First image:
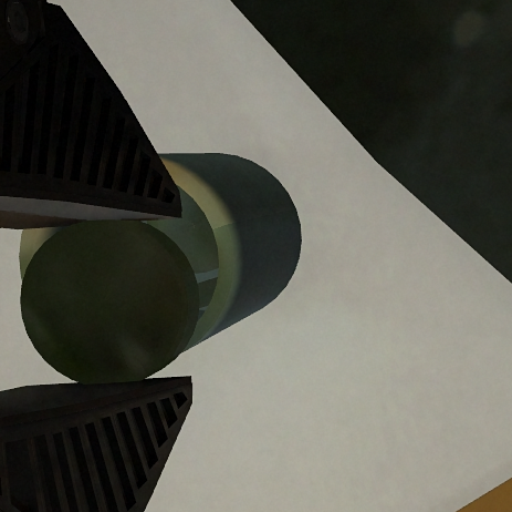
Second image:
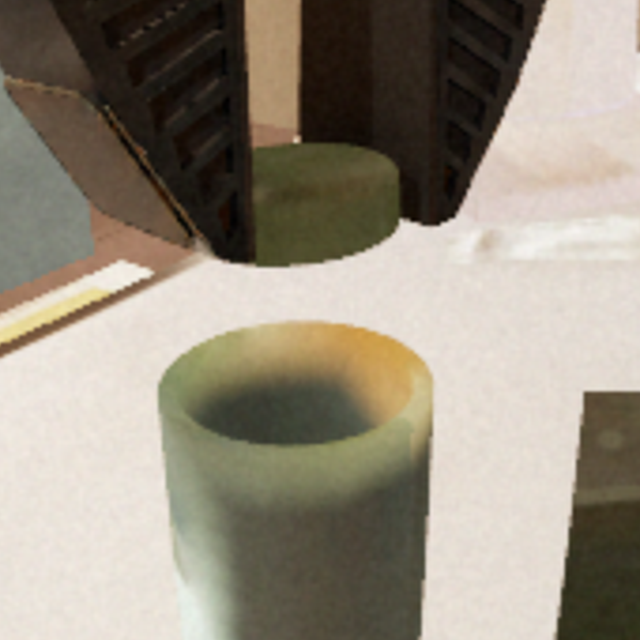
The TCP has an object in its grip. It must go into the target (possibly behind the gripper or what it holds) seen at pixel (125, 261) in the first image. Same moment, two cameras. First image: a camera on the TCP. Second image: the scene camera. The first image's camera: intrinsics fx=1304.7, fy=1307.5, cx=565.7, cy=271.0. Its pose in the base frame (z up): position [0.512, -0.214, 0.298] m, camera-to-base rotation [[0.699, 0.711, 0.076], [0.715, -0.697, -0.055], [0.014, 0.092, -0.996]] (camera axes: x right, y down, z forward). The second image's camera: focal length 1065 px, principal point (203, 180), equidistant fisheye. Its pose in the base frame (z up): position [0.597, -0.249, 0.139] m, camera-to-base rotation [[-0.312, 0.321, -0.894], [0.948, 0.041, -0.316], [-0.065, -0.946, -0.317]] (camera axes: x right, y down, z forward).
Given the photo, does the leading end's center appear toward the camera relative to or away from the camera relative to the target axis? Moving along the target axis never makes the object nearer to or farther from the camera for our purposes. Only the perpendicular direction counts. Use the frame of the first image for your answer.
Toward
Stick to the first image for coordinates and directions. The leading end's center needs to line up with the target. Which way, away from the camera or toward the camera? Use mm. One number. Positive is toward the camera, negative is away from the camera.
-6
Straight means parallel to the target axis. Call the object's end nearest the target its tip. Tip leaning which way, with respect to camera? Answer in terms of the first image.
Toward the camera.
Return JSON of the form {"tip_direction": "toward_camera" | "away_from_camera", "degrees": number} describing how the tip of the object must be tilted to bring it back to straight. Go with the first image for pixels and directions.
{"tip_direction": "away_from_camera", "degrees": 2}
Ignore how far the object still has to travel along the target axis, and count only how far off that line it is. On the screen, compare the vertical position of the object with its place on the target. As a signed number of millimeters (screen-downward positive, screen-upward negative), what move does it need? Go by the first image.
-6 mm
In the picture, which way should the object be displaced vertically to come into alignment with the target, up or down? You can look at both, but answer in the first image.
Up
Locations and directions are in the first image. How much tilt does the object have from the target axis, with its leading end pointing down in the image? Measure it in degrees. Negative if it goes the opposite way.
0
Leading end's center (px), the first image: (118, 298)
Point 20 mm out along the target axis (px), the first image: (85, 271)
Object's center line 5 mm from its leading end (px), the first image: (107, 303)
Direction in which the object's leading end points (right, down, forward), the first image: [0.02, -0.11, 0.99]
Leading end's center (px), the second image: (292, 227)
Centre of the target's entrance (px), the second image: (295, 380)
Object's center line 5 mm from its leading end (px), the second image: (289, 187)
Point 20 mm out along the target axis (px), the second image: (290, 245)
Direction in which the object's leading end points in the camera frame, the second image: [0.10, 0.95, 0.29]
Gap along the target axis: 26 mm
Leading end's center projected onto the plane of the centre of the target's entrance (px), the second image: (299, 410)
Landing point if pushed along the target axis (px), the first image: (166, 282)
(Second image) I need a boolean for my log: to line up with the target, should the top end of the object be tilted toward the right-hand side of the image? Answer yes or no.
yes
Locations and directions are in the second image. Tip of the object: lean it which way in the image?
Left
